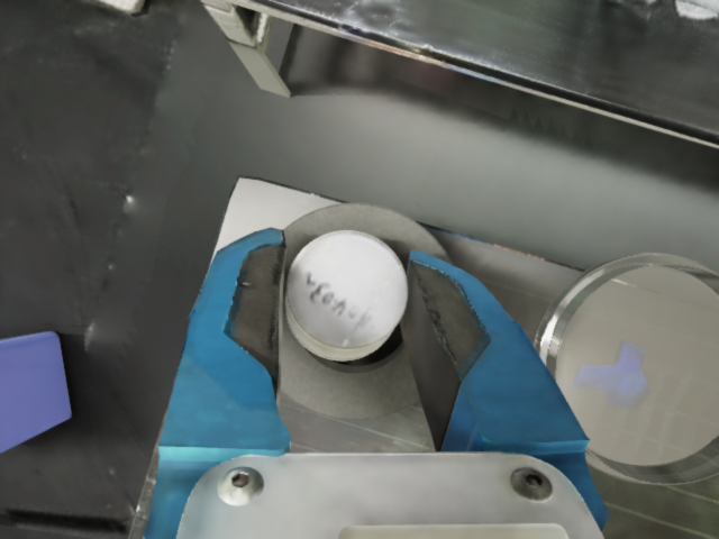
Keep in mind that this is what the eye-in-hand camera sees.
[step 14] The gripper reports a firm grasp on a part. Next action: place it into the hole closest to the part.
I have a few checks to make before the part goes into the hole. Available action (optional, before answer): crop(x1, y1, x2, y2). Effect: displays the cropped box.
crop(210, 170, 450, 410)
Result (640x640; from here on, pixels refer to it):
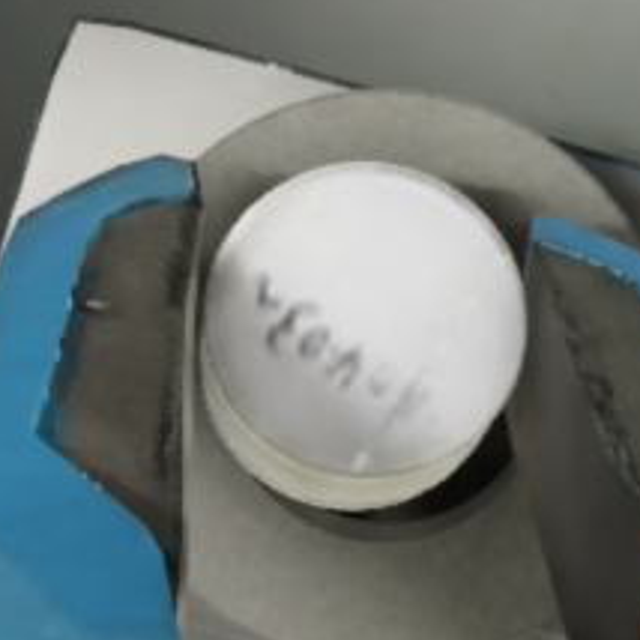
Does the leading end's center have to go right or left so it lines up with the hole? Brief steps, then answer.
Leading end at (352, 356), hole at (383, 379)
Gap along the axis ≈ 8.8 mm
Pushed straight in, it lands at (357, 352)
Its miss has a component of 26.2 px left
Scale that way ≈ 7.12 px/mm
Offset = 26.2 / 7.12 = 3.7 mm
Answer: Right
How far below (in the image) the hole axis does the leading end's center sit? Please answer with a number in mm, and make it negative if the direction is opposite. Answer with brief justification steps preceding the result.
Leading end at (352, 356), hole at (383, 379)
Gap along the axis ≈ 8.8 mm
Pushed straight in, it lands at (357, 352)
Its miss has a component of 27.4 px up in the image
Scale that way ≈ 7.12 px/mm
Offset = 27.4 / 7.12 = 3.8 mm
Answer: -3.8
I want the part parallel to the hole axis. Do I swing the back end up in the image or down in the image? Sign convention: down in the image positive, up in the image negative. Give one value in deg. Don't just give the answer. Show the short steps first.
Leading end at (352, 356)
20 mm back along its center line: (364, 321)
If it were straight, that would be at (340, 370)
The difference has a component of 48.0 px up in the image
At about 8.3 px/mm, that's 48.0 / 8.3 = 5.8 mm
Its back end leans asin(5.8 / 20) = 17° that way, so its leading end points down in the image
Answer: +17
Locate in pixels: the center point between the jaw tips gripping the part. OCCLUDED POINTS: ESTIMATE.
(360, 262)
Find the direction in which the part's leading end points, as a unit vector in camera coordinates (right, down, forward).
[-0.10, 0.28, 0.96]
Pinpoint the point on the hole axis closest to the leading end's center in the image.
(380, 385)
